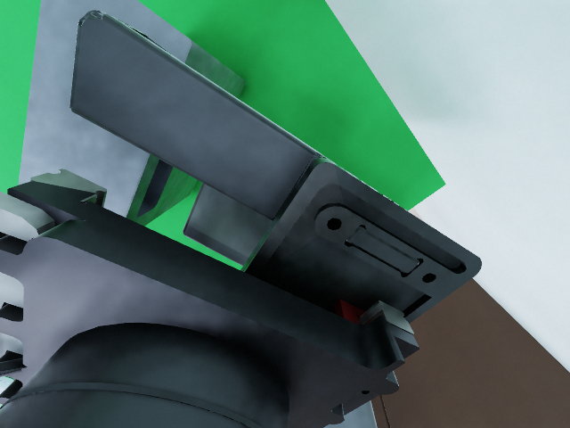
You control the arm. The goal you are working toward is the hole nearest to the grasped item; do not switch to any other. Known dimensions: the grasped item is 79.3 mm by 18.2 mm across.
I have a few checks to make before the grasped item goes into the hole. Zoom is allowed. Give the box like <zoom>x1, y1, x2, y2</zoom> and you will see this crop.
<zoom>60, 50, 290, 280</zoom>
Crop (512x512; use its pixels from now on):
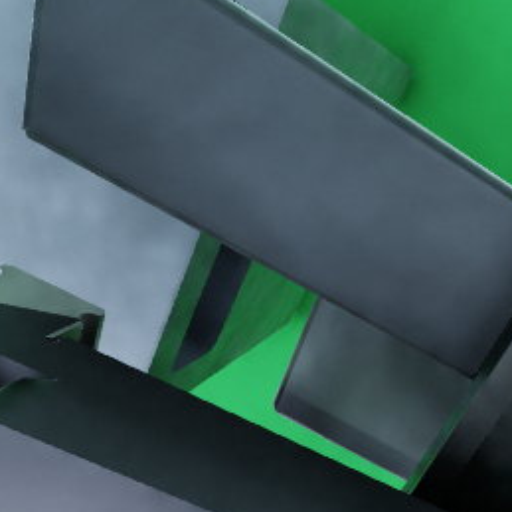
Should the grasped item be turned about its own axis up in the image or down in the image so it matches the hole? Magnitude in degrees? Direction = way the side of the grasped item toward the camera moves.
Up, 5°
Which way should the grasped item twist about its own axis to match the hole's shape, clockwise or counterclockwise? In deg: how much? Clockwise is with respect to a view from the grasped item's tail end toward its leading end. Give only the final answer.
Clockwise, 5°
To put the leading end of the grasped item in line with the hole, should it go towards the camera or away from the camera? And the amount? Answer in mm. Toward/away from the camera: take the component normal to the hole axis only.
Towards, 16.6 mm
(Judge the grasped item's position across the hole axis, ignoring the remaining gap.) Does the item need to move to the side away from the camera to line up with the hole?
No
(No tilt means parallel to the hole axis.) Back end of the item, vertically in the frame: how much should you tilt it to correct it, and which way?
2°, down
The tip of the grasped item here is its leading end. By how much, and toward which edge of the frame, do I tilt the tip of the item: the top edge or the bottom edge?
2° toward the top edge
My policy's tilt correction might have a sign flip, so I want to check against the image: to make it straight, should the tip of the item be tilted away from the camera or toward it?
The tip should be tilted toward the camera.
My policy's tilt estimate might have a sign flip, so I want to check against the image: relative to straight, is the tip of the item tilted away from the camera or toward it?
The tip is tilted away from the camera.
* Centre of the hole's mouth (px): (242, 242)
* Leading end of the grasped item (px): (320, 302)
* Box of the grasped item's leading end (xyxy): [267, 180, 381, 409]
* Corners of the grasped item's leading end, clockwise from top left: (357, 188), (381, 180), (294, 382), (267, 409)
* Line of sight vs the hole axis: 69°
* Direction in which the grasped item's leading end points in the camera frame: [-0.85, -0.50, -0.14]
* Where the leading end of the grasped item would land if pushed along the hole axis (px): (256, 263)
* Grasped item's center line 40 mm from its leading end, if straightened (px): (435, 373)
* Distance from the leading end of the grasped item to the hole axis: 16.8 mm
